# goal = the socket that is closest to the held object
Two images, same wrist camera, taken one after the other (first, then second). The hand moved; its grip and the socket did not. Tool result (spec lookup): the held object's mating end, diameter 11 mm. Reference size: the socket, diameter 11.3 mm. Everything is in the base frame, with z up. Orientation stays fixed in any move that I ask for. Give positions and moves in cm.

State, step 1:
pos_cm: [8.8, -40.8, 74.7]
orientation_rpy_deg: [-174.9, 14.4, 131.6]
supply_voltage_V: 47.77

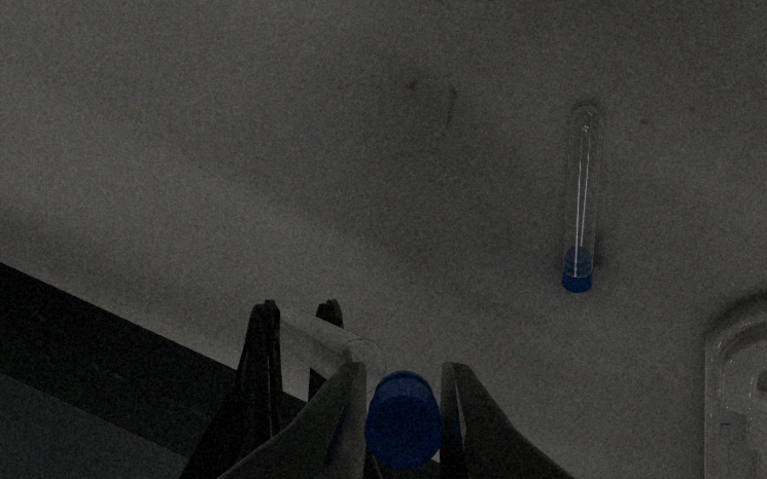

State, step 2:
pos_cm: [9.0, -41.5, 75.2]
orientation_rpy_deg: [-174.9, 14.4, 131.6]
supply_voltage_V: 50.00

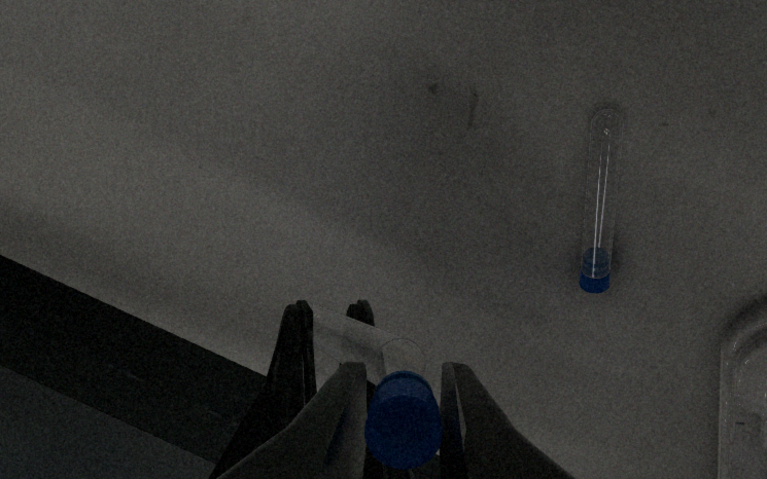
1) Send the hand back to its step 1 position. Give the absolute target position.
[8.8, -40.8, 74.7]
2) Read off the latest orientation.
[-174.9, 14.4, 131.6]
